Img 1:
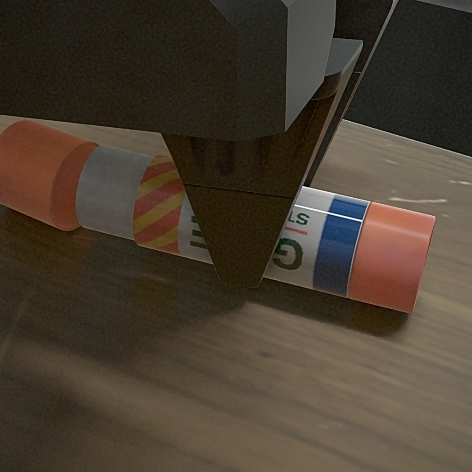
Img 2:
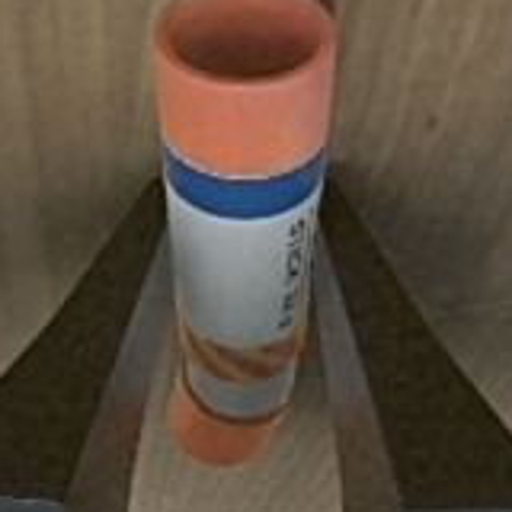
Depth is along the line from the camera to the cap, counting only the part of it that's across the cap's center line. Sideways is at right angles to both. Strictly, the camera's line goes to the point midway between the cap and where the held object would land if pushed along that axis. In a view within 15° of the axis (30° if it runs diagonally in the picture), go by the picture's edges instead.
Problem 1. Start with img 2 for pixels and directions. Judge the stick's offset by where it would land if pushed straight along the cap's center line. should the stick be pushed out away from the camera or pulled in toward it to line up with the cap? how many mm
pushed out away from the camera, 2 mm
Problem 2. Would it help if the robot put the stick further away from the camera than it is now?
Yes
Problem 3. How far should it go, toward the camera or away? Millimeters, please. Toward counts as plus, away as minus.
-2 mm
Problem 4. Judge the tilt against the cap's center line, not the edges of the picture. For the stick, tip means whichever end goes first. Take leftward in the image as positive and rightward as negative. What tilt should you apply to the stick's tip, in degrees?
11.0°
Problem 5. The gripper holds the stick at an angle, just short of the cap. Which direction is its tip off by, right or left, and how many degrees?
Right, 11.0 degrees
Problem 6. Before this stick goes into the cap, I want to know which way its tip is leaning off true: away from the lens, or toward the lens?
Away from the lens
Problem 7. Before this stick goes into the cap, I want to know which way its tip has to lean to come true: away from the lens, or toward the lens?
Toward the lens
